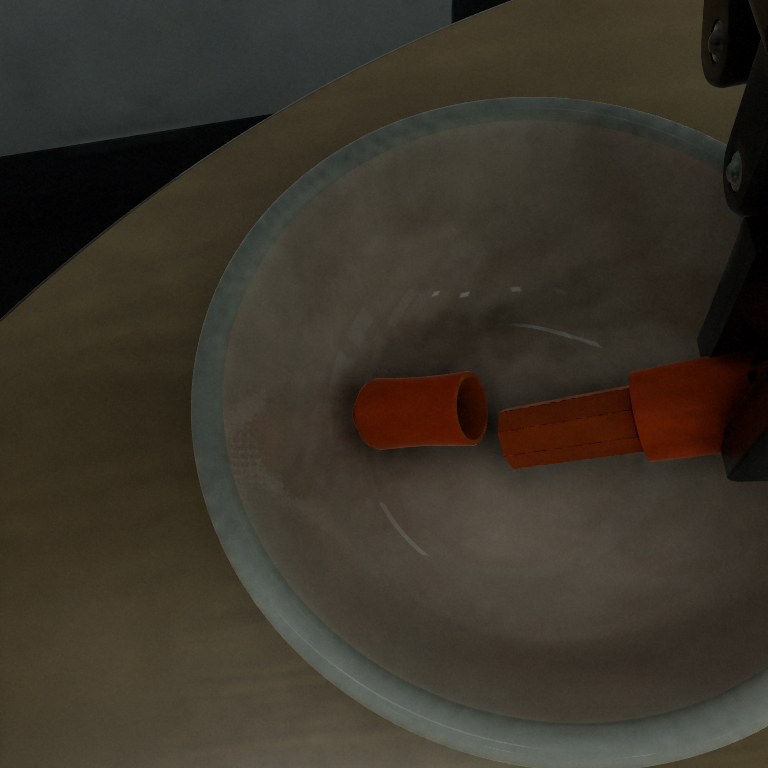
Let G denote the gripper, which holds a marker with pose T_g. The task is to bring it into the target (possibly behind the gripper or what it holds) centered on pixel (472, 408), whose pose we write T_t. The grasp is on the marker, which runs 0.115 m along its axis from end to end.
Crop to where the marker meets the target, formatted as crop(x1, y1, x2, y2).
crop(390, 270, 760, 640)
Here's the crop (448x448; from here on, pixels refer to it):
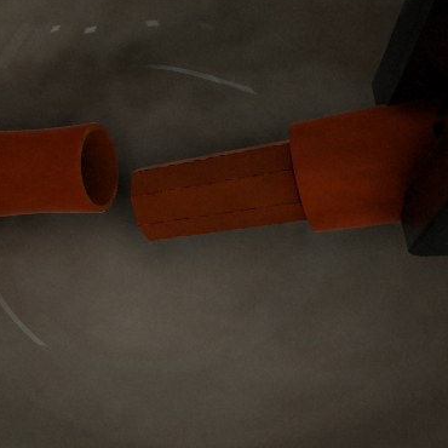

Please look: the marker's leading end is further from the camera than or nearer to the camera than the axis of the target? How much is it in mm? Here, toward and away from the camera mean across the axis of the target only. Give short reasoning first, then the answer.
Leading end at [145, 203], target at [99, 167]
Gap along the axis ≈ 10.5 mm
Pushed straight in, it lands at [93, 204]
Its miss has a component of 8.3 px nearer to the camera
Scale that way ≈ 2.43 px/mm
Offset = 8.3 / 2.43 = 3.4 mm
Final answer: 3.4 mm nearer

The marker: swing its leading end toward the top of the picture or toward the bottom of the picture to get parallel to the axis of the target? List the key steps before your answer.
Leading end at [145, 203]
30 mm back along its center line: [324, 174]
If it were straight, that would be at [325, 199]
The difference has a component of 24.7 px toward the top of the picture
At about 6.39 px/mm, that's 24.7 / 6.39 = 3.9 mm
Its tail end leans asin(3.9 / 30) = 7° that way, so its leading end points toward the bottom of the picture
Final answer: up

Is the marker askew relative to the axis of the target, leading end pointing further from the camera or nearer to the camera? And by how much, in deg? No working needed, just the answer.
4° nearer

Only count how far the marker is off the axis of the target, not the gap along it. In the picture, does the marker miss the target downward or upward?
It misses downward in the picture.

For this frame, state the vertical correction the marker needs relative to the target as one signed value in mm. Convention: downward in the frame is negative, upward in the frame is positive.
+7.1 mm
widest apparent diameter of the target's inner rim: 76 px
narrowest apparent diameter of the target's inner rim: 35 px
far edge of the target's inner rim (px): [116, 167]
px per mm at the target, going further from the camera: 2.4
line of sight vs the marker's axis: 70°
